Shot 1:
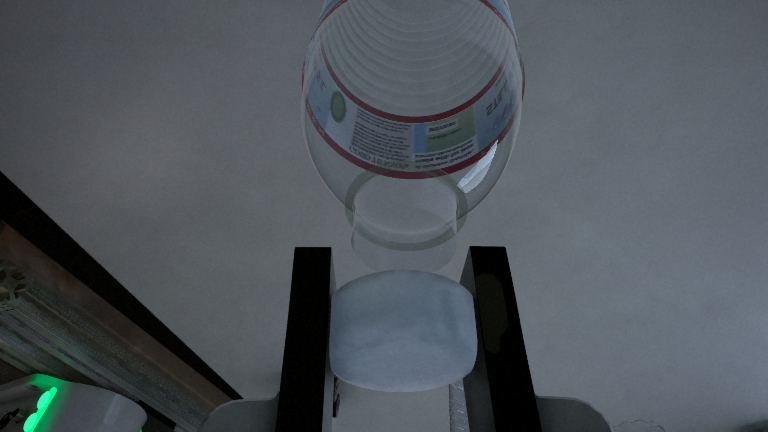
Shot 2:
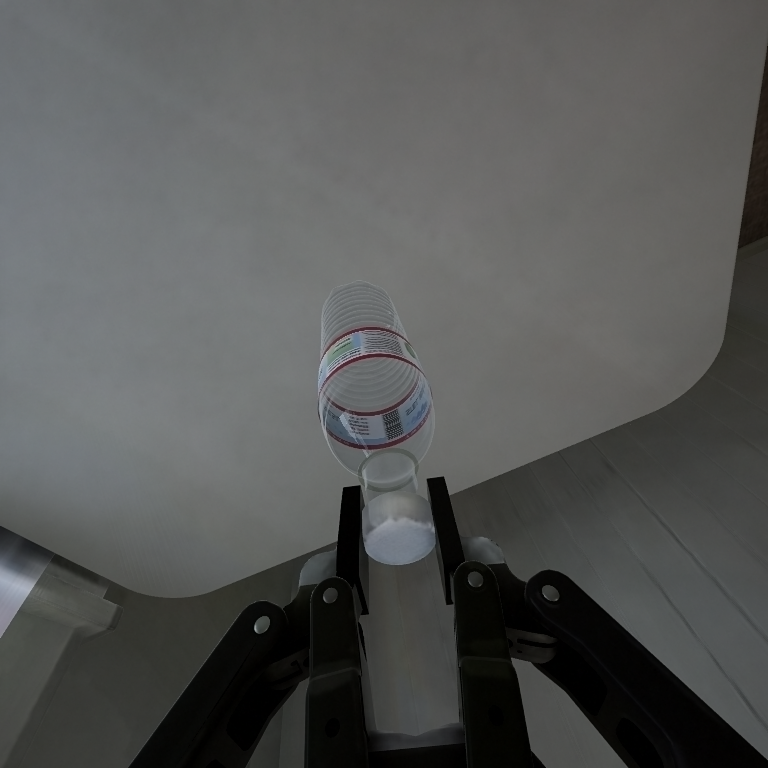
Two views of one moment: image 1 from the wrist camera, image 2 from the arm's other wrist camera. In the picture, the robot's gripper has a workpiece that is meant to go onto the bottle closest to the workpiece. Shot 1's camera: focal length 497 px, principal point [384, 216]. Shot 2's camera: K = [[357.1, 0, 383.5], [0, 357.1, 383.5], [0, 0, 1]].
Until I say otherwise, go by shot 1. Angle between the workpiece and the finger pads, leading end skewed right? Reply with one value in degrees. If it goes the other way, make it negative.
+1

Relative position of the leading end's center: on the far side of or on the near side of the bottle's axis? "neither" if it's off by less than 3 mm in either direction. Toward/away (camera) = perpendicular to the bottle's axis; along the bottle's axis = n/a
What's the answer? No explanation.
neither

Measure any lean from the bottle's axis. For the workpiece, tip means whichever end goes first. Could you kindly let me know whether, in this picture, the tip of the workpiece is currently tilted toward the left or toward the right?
The tip is tilted toward the left.

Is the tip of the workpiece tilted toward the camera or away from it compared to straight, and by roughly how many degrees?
Toward the camera, 5°

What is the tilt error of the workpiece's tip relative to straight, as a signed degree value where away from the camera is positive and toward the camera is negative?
-5°
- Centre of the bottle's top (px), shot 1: [403, 244]
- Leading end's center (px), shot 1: [400, 309]
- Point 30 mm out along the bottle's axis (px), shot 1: [396, 377]
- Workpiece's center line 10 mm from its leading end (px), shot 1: [402, 358]
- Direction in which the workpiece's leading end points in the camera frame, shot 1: [-0.01, -0.77, 0.64]
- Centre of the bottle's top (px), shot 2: [392, 489]
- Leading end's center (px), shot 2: [397, 516]
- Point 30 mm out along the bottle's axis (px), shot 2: [405, 556]
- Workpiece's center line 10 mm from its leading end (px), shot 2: [399, 539]
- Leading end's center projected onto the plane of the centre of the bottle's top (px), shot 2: [391, 486]
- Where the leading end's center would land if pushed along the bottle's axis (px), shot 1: [403, 250]
